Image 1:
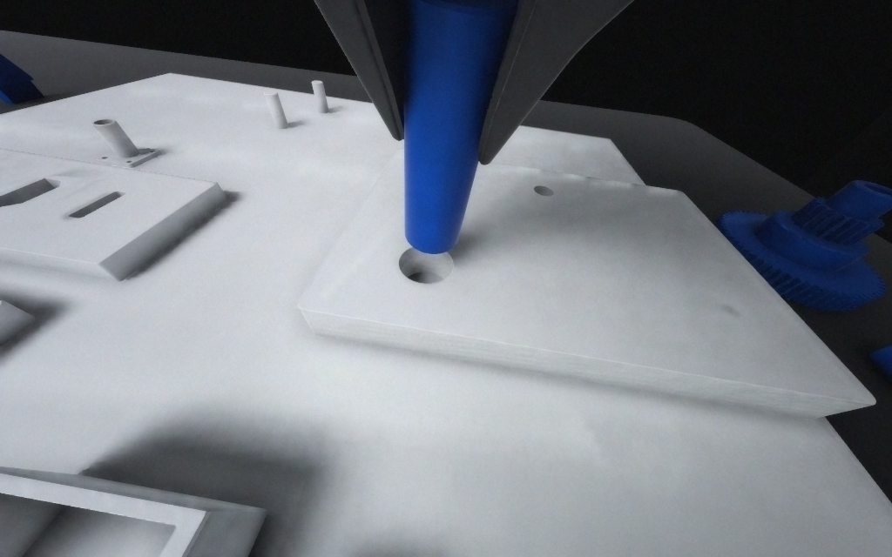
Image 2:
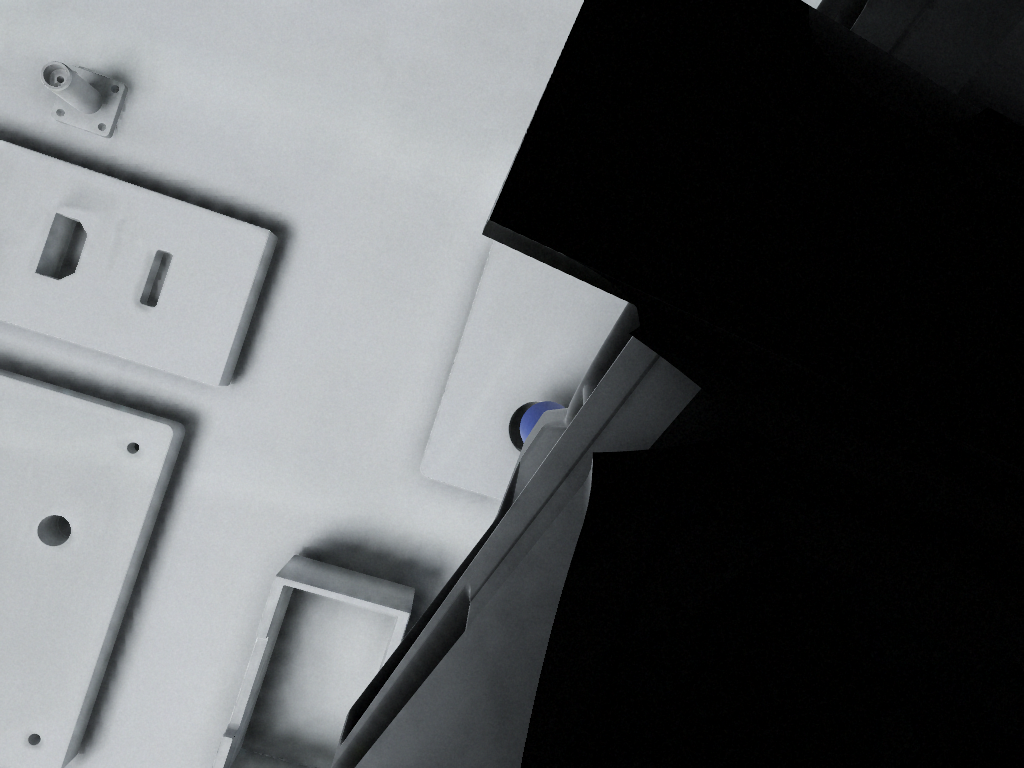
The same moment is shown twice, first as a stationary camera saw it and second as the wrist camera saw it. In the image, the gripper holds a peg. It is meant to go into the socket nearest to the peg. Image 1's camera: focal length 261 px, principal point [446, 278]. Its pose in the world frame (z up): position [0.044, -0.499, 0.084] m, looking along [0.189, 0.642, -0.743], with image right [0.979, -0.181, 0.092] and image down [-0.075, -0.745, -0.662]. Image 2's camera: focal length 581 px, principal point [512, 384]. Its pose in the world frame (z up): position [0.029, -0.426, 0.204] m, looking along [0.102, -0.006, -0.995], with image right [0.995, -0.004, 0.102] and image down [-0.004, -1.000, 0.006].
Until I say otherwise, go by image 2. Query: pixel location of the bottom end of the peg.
[546, 427]
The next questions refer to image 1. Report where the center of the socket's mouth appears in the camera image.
[426, 262]
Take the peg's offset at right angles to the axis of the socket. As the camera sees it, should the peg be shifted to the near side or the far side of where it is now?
the near side
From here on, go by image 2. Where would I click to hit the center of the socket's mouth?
[536, 429]
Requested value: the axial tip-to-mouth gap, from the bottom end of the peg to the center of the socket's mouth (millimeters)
10.6 mm
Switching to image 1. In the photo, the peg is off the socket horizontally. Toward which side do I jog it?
The left side
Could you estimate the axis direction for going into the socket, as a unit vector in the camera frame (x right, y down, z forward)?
[-0.09, 0.66, 0.74]
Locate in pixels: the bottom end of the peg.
[431, 233]
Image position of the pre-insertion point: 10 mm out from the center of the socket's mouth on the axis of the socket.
[427, 238]
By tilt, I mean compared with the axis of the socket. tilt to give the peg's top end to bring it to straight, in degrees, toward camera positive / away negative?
-9.6°
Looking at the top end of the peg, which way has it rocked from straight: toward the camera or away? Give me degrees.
Toward the camera, 9.6°
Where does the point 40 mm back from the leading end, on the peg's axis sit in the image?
[452, 70]
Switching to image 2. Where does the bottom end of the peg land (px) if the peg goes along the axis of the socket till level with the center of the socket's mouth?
[540, 424]
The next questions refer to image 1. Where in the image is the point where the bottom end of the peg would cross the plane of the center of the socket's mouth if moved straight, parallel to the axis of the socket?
[430, 259]
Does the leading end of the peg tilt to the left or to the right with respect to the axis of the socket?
Left
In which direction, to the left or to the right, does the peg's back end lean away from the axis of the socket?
Right
